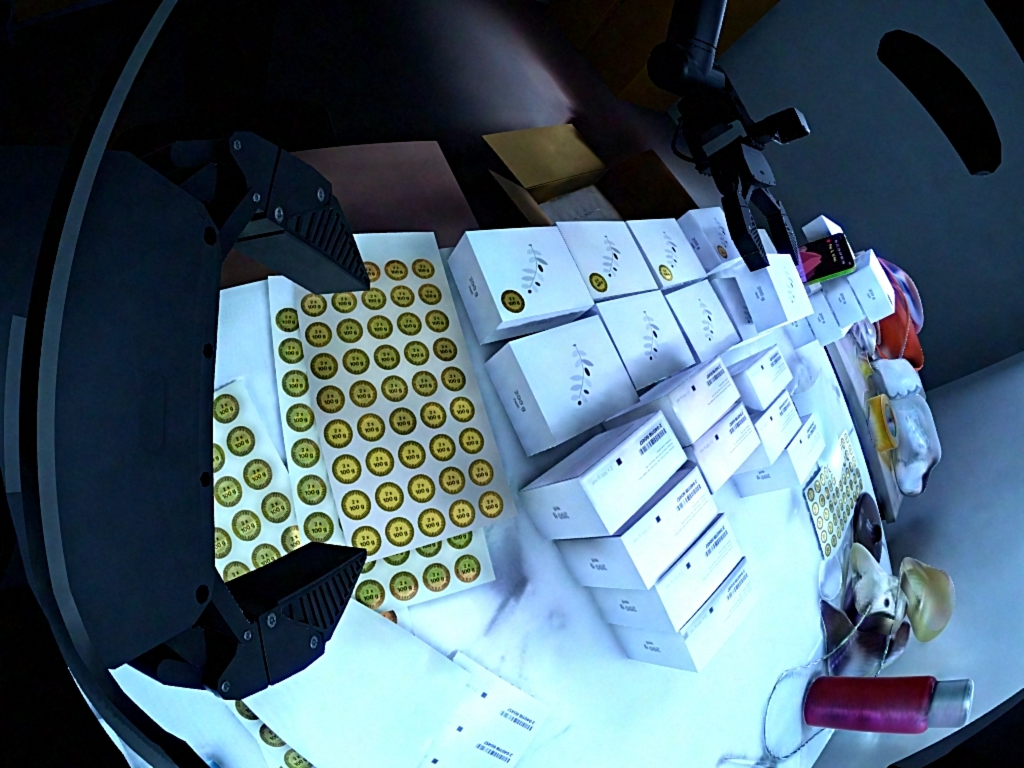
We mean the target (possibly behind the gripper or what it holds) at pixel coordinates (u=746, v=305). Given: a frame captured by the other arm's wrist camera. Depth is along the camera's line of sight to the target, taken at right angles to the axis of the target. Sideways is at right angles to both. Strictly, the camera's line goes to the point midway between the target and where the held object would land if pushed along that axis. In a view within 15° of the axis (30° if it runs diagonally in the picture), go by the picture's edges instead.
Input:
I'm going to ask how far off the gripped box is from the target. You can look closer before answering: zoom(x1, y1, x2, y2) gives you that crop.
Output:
zoom(690, 230, 810, 350)
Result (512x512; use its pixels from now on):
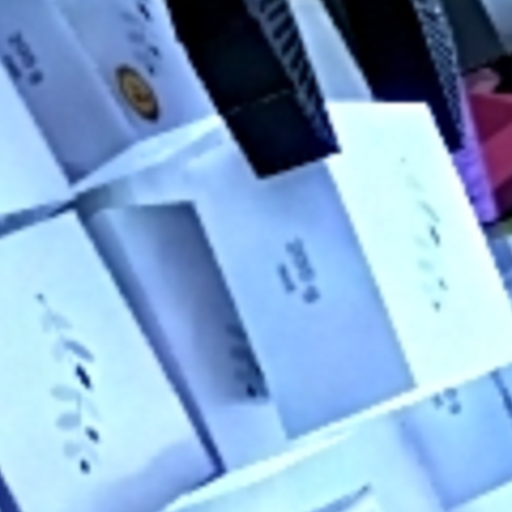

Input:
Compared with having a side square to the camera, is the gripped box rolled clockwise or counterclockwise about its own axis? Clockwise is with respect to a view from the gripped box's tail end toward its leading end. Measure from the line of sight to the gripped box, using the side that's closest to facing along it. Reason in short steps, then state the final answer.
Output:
Across its leading end, its midline runs from (251, 162) to (356, 420)
Square to the camera, that would run from (245, 163) to (361, 418)
So it's rolled about 6° clockwise
=> clockwise

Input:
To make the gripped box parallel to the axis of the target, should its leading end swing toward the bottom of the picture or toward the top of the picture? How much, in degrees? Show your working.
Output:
Leading end at (305, 290)
30 mm back along its center line: (381, 254)
If it were straight, that would be at (379, 248)
The difference has a component of 6.7 px toward the bottom of the picture
At about 3.3 px/mm, that's 6.7 / 3.3 = 2.0 mm
Its tail end leans asin(2.0 / 30) = 4° that way, so its leading end points toward the top of the picture
=> 4° down

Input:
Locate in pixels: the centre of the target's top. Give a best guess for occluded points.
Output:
(241, 323)

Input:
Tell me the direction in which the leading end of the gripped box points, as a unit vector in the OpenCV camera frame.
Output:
[-0.46, 0.25, 0.85]

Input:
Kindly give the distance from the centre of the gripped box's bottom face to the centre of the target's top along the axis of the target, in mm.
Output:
22.7

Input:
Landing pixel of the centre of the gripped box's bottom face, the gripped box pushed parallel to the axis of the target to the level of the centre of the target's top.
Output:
(251, 320)
